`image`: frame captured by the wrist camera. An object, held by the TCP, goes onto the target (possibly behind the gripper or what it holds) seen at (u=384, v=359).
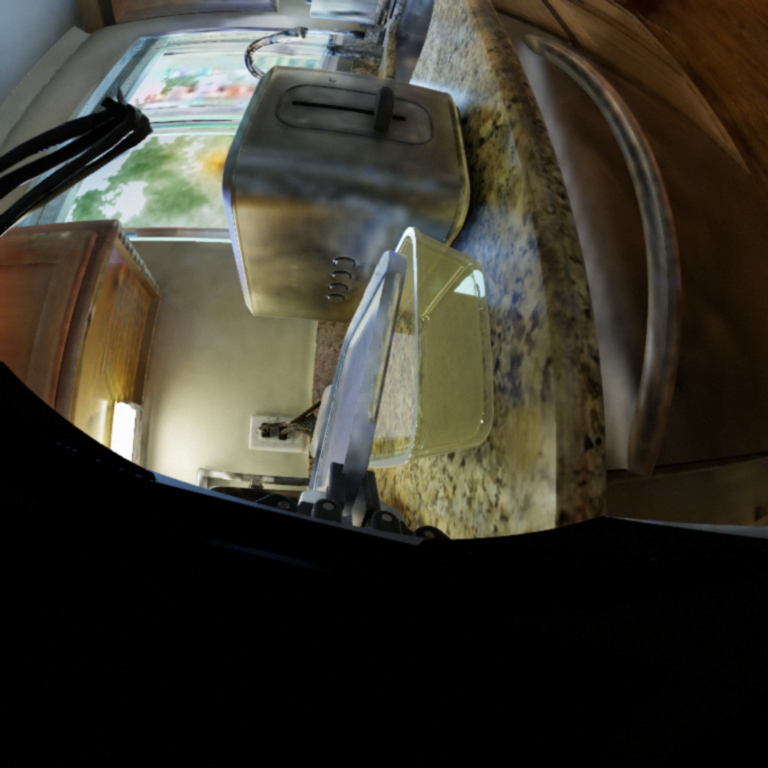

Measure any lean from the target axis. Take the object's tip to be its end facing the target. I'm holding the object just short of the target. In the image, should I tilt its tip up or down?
Up
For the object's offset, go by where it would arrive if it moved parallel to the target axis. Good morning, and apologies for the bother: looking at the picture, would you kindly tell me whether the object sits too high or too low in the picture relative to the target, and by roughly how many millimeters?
Too low, by 30.2 mm
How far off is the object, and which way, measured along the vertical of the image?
30.2 mm toward the bottom
